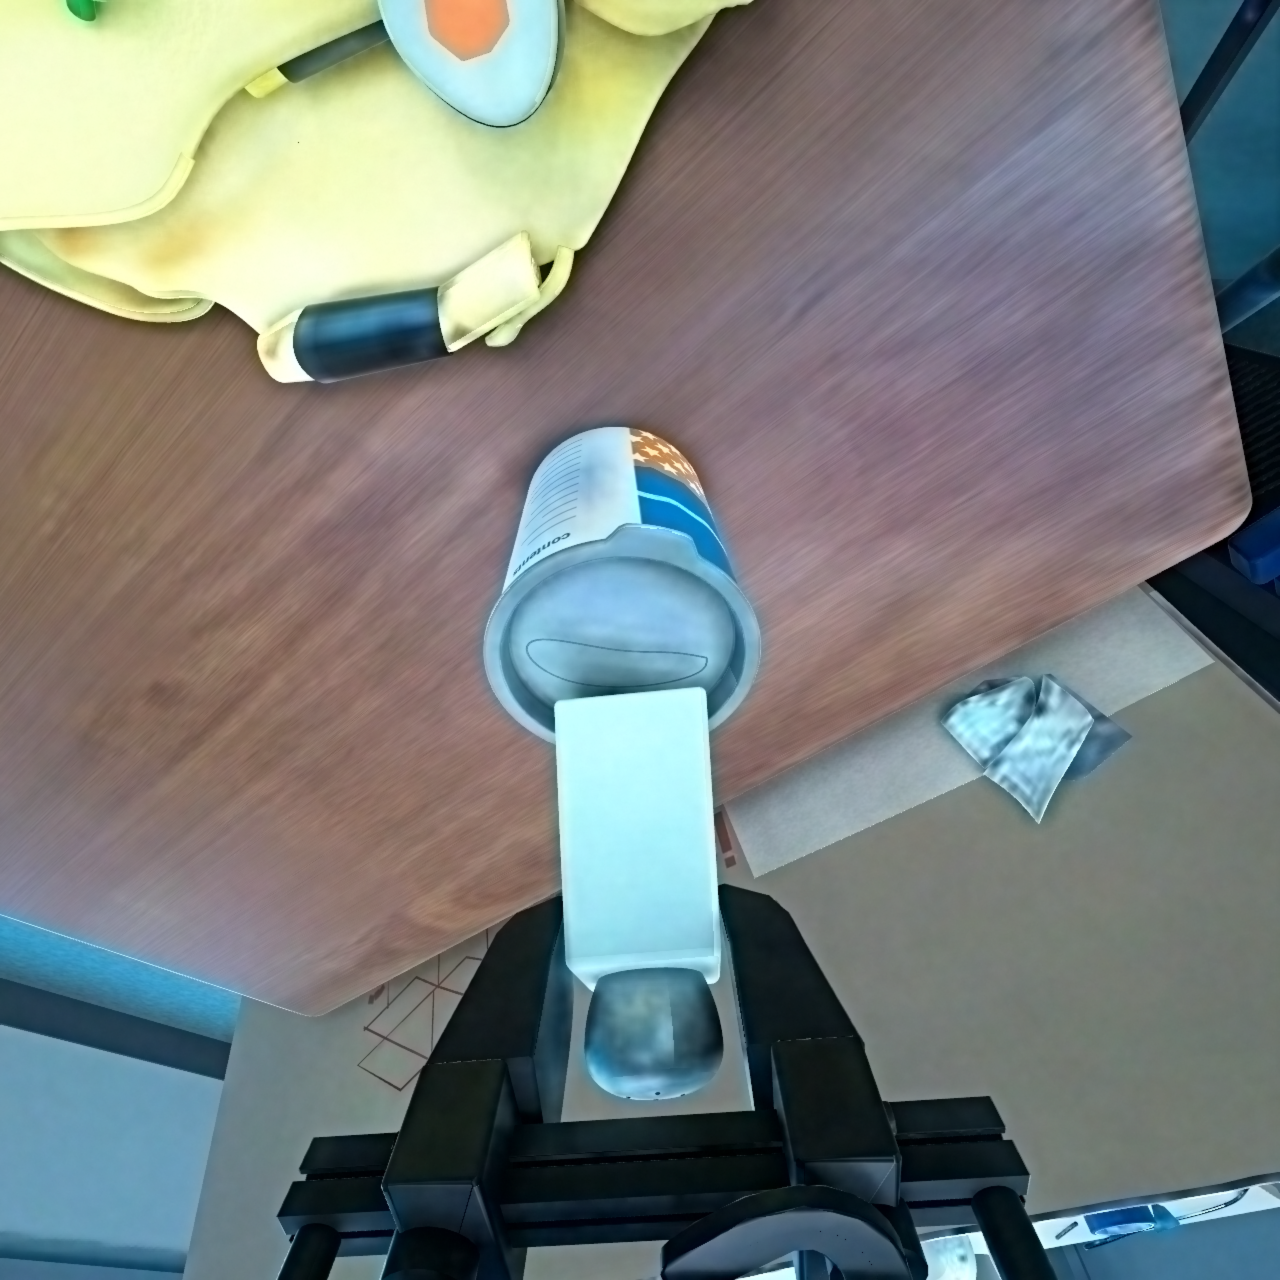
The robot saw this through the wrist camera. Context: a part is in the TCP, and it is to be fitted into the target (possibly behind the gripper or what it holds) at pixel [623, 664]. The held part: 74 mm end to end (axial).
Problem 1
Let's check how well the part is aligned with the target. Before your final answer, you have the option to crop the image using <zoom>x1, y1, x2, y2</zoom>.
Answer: <zoom>350, 380, 1090, 1120</zoom>
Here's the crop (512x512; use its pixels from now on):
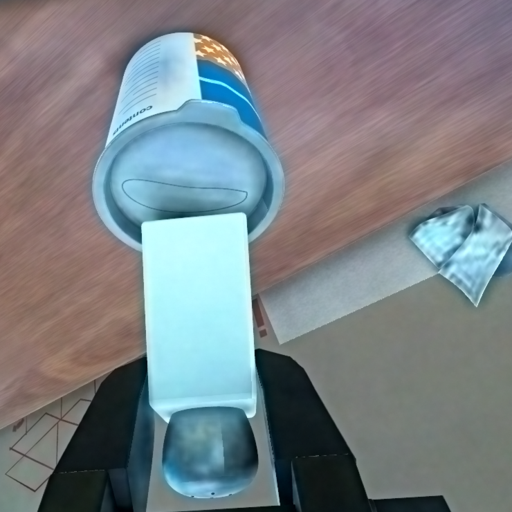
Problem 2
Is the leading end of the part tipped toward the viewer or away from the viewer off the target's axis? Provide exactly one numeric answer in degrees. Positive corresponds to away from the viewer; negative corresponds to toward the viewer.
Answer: -14
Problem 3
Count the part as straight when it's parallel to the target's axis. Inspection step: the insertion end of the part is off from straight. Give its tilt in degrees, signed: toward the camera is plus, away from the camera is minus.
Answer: 14°
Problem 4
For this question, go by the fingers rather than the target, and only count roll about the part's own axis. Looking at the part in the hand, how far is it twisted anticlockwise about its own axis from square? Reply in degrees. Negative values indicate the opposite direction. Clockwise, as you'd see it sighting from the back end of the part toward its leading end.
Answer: 0
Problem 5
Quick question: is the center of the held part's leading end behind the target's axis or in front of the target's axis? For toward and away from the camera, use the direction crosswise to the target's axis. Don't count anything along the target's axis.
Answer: behind
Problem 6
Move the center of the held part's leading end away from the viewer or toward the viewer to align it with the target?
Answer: toward
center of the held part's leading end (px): [198, 242]
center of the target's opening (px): [189, 196]
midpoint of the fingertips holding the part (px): [205, 374]
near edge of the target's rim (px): [185, 123]
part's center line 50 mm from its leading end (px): [206, 393]
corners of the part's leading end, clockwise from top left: [140, 219], [245, 209], [246, 261], [159, 269]
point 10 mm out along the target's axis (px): [190, 216]
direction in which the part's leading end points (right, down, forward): [-0.05, -0.78, 0.62]
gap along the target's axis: 5.2 mm
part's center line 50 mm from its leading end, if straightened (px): [205, 377]
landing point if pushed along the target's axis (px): [197, 232]
